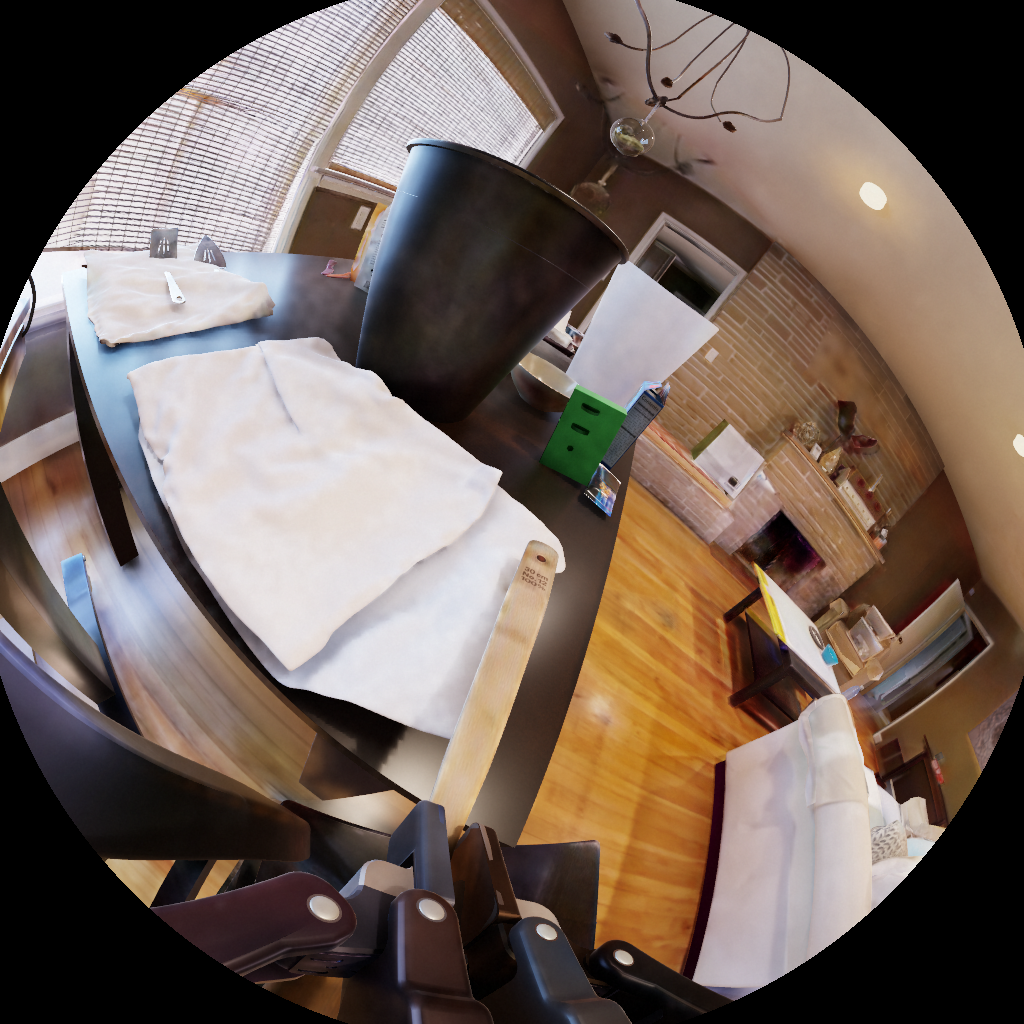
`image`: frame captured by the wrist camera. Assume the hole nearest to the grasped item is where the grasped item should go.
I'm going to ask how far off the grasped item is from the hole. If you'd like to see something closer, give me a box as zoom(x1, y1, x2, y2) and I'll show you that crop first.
zoom(380, 400, 660, 680)
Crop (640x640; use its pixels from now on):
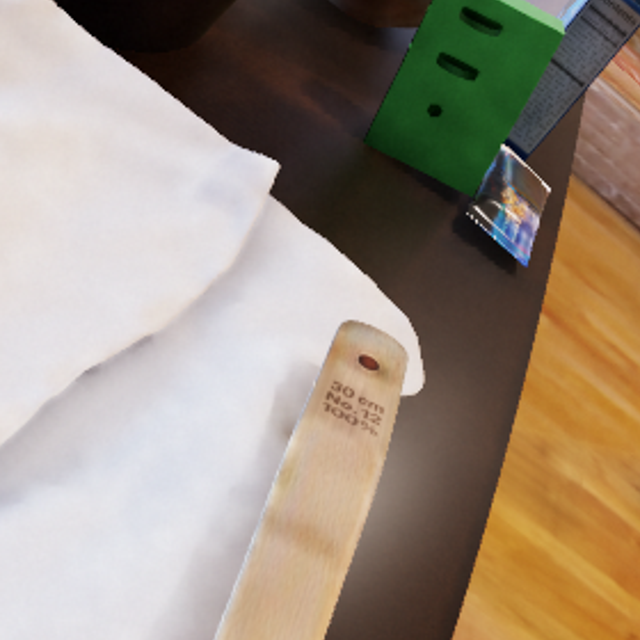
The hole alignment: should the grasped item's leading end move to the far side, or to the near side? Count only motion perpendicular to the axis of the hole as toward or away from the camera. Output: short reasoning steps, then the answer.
Leading end at (373, 337), hole at (457, 67)
Gap along the axis ≈ 244.3 mm
Pushed straight in, it lands at (454, 76)
Its miss has a component of 9.2 px to the far side
Scale that way ≈ 1.73 px/mm
Offset = 9.2 / 1.73 = 5.3 mm
Final answer: Near side
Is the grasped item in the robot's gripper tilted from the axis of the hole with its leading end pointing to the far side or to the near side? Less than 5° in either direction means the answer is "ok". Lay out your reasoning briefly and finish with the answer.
If it were straight, the grasped item would be seen about 37° from end-on
It's seen about 29° from end-on
Its tail end leans 37 - 29 = 8° to the near side, so its leading end points to the far side
Final answer: Far side
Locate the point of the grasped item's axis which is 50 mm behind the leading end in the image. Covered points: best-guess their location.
(342, 433)
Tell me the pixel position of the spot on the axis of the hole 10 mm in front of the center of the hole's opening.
(455, 73)
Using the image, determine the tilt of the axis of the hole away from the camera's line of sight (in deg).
18°
